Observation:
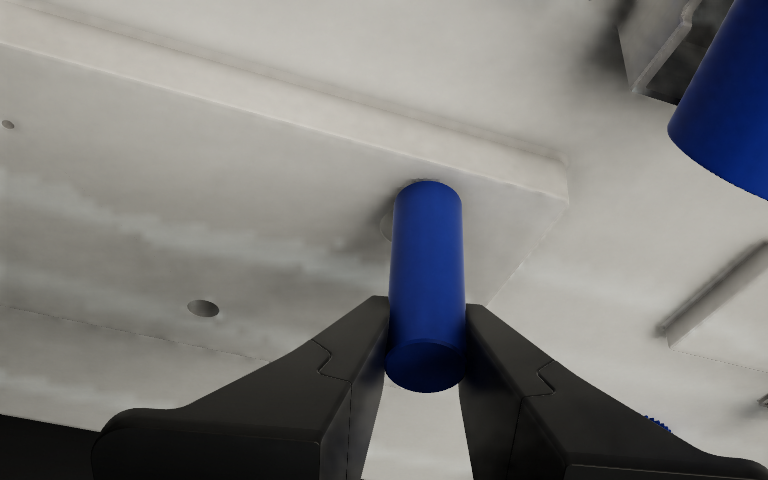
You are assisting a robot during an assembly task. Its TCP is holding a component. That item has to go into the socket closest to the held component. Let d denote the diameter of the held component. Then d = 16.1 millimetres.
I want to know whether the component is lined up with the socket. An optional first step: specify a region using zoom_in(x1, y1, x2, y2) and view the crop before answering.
zoom_in(170, 30, 600, 460)
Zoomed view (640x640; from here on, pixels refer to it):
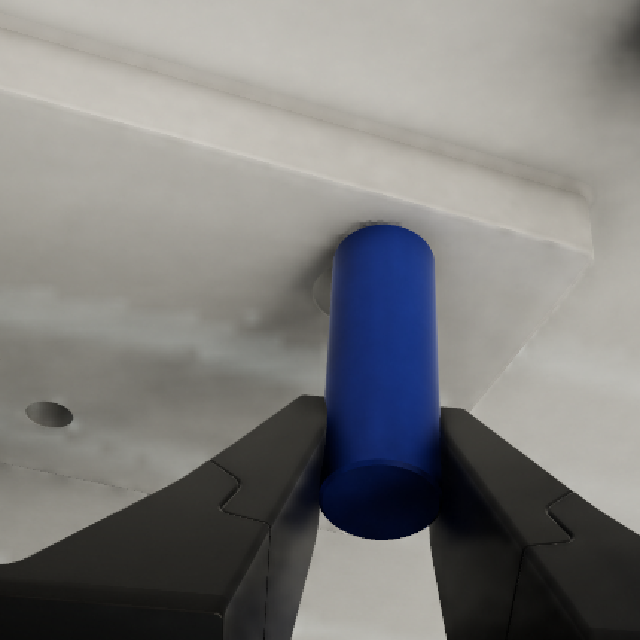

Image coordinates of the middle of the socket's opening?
[363, 294]

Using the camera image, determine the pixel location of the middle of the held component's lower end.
[383, 262]

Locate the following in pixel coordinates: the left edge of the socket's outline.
[313, 292]

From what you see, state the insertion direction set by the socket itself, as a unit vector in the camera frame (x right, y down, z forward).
[0.05, -0.79, 0.62]

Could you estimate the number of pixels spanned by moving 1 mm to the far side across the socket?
3.8

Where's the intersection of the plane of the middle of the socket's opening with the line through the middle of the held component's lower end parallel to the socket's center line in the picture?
[384, 251]

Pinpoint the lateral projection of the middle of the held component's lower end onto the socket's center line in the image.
[363, 305]

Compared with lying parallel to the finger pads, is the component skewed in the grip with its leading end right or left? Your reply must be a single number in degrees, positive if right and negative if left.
-1

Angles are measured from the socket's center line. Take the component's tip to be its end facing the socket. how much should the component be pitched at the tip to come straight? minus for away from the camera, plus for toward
+10°

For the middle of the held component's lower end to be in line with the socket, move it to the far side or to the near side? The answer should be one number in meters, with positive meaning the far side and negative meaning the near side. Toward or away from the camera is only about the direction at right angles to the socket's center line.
0.0109

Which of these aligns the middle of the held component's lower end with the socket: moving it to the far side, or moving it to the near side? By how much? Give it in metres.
Far side, 0.0109 m

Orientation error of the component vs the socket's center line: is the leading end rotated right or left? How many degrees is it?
0°
